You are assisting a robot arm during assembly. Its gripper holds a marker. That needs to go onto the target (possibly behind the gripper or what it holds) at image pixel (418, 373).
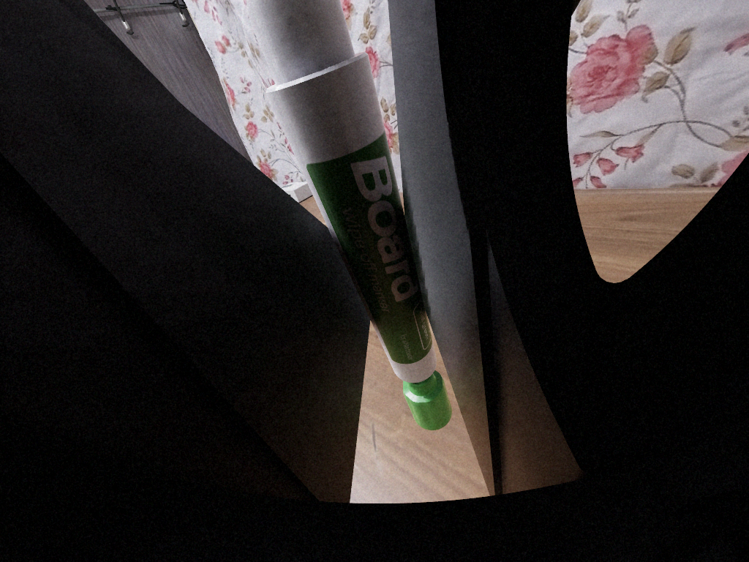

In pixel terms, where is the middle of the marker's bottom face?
[414, 362]
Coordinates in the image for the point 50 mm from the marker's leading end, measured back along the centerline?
[381, 265]
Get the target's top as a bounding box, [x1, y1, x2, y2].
[405, 362, 432, 386]
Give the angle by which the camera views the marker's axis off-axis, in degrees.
31.2°
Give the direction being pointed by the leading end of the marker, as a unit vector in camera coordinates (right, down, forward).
[0.27, 0.71, 0.65]
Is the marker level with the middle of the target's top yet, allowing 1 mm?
No
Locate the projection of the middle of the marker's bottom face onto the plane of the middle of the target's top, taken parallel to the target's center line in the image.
[417, 369]
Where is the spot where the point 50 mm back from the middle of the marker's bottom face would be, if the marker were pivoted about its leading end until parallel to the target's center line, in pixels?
[375, 253]
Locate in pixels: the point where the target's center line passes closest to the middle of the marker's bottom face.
[416, 366]
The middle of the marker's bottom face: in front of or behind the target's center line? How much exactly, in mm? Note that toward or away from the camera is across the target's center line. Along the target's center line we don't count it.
Behind, 2.1 mm
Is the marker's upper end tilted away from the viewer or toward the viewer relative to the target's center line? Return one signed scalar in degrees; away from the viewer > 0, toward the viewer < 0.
-7.8
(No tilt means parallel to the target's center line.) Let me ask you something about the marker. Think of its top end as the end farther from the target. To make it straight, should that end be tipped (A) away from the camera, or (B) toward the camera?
A
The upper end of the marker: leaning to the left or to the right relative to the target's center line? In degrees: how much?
Right, 0.5°
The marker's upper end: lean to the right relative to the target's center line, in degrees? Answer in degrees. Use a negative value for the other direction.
0.5
